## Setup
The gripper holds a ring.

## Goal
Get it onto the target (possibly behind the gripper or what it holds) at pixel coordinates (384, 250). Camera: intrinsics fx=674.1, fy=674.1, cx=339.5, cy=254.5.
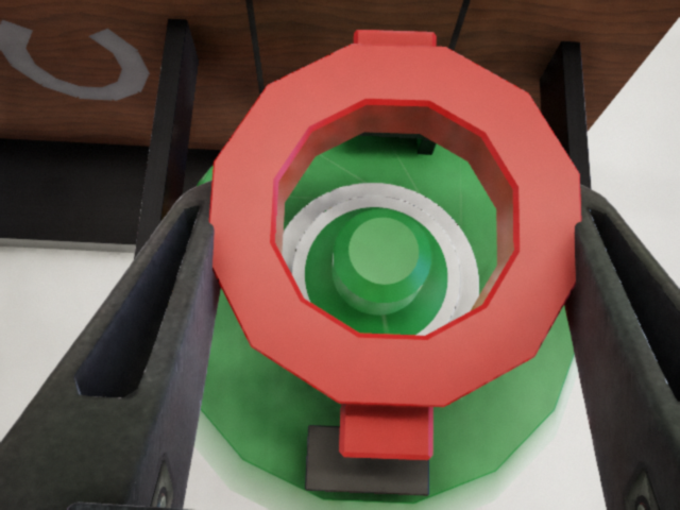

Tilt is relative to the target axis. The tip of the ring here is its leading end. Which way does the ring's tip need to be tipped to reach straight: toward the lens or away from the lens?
Toward the lens, by 6°.

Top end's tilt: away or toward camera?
toward
